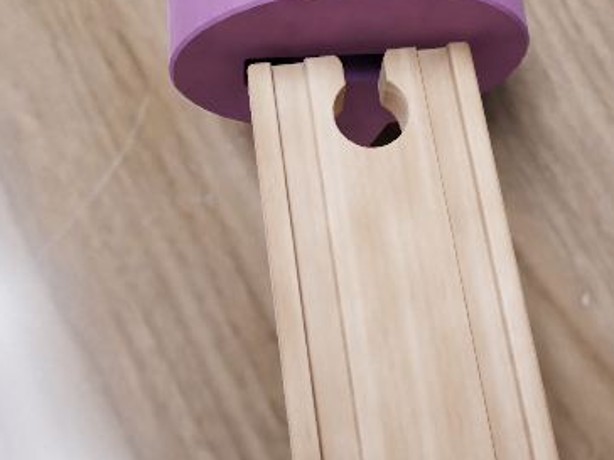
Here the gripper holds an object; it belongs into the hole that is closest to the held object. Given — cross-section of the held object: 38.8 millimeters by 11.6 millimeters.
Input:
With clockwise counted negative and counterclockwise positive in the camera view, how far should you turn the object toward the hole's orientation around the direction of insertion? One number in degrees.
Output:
-2°
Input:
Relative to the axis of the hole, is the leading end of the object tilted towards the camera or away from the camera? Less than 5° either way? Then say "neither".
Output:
neither
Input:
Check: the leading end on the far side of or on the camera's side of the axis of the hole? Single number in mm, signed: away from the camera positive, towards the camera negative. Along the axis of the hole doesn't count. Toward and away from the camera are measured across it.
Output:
-5
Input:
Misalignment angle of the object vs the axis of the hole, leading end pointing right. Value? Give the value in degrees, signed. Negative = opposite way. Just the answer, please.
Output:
-4
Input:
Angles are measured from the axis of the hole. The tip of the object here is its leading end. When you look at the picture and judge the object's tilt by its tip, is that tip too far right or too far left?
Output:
The tip is too far left.
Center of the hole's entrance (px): (354, 68)
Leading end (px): (358, 64)
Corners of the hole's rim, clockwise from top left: (243, 58), (466, 50), (454, 76), (243, 86)
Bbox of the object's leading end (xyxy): [246, 38, 469, 90]
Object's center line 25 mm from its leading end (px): (381, 197)
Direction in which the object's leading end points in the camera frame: [-0.21, -0.89, 0.40]
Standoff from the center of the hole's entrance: 2 mm
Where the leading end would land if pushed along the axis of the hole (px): (358, 56)
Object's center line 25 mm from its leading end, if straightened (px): (372, 199)
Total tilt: 4°
